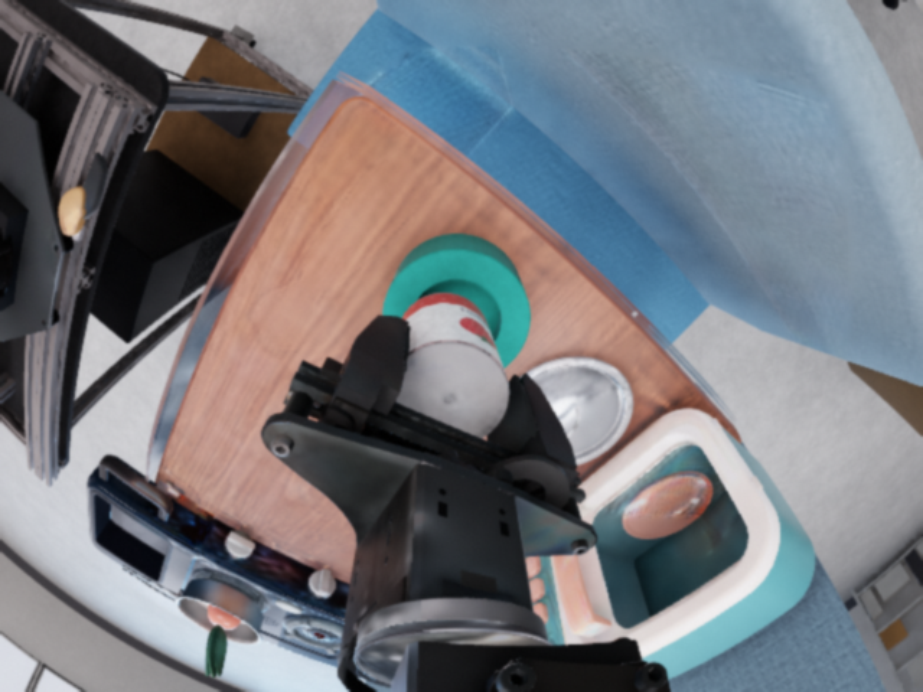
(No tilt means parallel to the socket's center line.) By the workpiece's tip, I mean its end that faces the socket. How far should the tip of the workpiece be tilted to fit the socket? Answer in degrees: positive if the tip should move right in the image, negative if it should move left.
+4°
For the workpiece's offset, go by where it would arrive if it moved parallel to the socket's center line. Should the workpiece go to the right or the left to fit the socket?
It should go to the right.
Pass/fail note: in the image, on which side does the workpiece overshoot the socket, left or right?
Left
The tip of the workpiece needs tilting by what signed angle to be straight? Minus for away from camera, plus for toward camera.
+4°
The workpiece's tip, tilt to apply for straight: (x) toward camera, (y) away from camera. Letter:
x
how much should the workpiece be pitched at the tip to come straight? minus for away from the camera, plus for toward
+4°
